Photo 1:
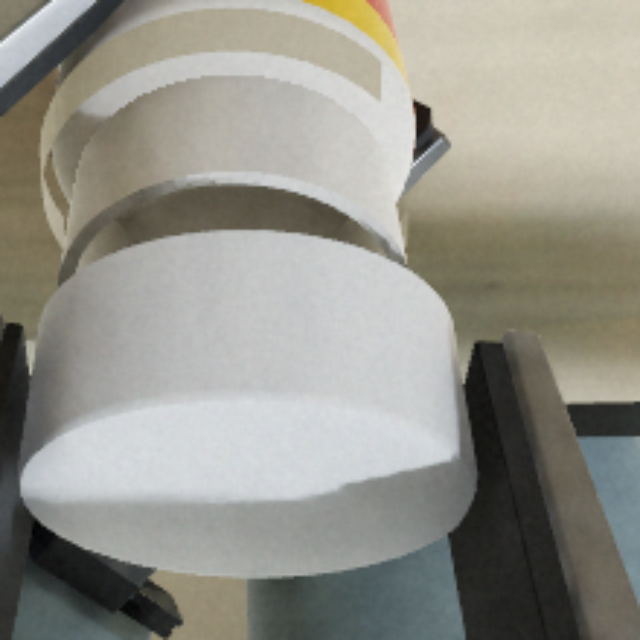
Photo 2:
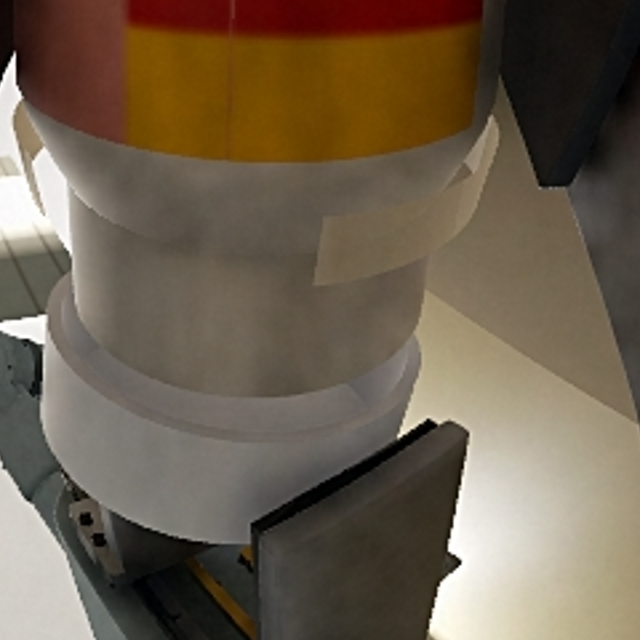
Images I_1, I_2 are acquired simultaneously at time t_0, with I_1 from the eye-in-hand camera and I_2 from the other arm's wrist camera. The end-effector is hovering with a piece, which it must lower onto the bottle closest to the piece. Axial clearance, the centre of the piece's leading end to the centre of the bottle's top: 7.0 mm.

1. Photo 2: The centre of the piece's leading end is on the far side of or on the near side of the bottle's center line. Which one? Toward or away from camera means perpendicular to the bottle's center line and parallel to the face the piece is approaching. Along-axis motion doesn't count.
Far side
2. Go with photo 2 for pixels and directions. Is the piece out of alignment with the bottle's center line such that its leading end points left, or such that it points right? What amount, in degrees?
Right, 6.9 degrees
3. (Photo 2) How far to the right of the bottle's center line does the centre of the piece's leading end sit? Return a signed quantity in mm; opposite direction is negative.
-1.5
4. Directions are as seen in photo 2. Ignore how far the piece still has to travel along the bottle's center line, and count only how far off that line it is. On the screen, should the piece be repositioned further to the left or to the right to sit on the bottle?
It should be repositioned further to the right.
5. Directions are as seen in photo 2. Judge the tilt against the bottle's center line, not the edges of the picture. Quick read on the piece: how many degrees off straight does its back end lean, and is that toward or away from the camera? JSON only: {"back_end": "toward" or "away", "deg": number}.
{"back_end": "toward", "deg": 4.7}
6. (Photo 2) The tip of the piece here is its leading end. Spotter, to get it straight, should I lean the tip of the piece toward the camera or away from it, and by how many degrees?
Toward the camera, 4.7°
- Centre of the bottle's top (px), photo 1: (232, 301)
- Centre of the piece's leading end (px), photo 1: (244, 349)
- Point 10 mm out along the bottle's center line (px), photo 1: (233, 364)
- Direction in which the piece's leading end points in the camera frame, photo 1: [0.03, -0.73, 0.68]
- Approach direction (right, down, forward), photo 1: [0.03, -0.63, 0.78]
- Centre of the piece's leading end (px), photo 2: (236, 322)
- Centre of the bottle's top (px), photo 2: (249, 285)
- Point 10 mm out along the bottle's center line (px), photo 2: (246, 341)
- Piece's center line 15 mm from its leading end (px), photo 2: (221, 401)
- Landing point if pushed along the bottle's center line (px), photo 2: (237, 282)
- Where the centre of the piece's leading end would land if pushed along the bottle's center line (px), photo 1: (243, 305)
